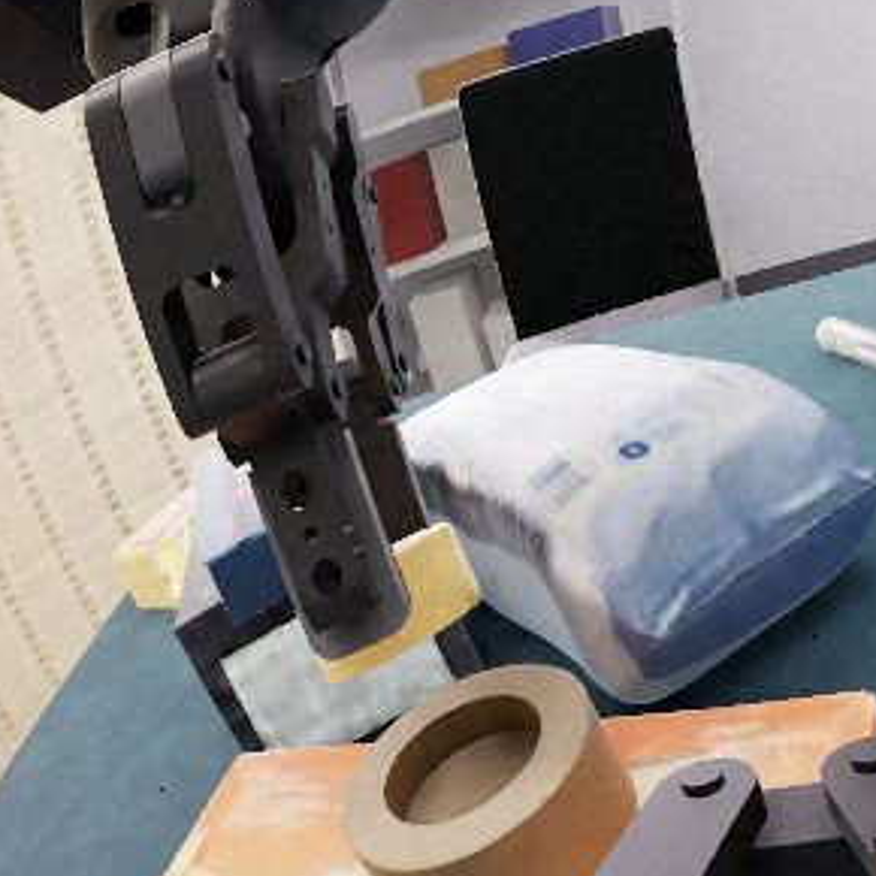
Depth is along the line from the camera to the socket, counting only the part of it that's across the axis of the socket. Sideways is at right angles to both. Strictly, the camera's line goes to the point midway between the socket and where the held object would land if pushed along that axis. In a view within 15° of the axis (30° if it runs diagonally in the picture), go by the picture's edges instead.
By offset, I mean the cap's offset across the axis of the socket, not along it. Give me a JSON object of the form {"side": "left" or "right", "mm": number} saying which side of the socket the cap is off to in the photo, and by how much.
{"side": "right", "mm": 1.8}
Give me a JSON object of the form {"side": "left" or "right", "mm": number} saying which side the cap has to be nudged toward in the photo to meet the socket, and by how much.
{"side": "left", "mm": 1.8}
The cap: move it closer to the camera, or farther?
Closer
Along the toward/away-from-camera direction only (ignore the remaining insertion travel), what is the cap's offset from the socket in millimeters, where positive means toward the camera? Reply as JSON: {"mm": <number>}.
{"mm": -4.7}
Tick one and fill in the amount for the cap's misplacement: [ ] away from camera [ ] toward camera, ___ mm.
Away from camera, 4.7 mm
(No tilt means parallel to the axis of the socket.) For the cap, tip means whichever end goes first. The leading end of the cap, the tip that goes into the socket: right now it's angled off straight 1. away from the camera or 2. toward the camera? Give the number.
2
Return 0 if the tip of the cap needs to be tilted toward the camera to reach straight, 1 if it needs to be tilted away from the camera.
1
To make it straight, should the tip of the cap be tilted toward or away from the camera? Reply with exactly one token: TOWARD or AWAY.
AWAY
